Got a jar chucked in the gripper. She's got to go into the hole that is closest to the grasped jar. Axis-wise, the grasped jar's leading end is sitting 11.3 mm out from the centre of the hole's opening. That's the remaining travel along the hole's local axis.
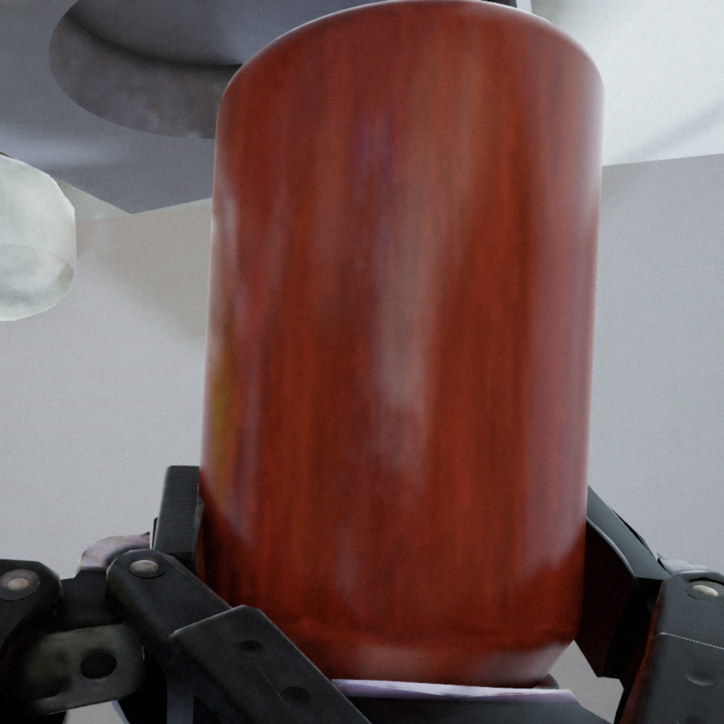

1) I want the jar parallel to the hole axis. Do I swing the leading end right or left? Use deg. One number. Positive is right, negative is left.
-5
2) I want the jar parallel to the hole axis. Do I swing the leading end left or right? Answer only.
Left
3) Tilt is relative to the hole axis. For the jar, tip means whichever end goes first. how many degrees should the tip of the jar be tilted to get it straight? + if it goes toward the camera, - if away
+5°
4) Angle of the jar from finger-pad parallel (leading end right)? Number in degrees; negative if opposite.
0
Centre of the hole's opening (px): [235, 64]
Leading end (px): [401, 107]
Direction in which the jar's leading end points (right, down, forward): [0.05, -1.00, 0.01]
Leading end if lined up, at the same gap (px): [238, 122]
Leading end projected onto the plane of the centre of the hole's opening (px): [398, 47]
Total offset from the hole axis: 31.9 mm
